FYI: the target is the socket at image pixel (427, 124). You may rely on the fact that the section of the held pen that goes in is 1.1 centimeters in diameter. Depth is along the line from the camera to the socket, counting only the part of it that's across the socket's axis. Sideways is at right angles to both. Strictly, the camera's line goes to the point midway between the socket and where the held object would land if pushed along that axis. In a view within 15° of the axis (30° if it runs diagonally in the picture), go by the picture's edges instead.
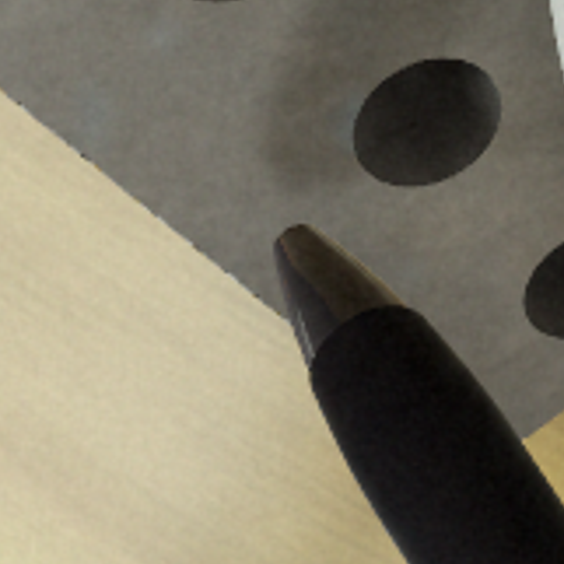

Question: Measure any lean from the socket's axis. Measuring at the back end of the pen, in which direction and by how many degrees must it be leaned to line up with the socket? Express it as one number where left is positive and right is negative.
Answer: +6.4°

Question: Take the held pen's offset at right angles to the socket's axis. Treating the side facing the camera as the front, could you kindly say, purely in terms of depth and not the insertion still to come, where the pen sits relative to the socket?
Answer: Behind it

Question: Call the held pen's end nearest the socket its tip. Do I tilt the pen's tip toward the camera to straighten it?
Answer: No.

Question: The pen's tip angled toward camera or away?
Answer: toward

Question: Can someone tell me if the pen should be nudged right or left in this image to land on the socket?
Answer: It should be nudged right.

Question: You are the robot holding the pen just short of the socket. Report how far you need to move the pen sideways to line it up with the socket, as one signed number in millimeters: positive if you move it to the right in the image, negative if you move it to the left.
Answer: +13.1 mm

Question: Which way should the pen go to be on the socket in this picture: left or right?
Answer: right
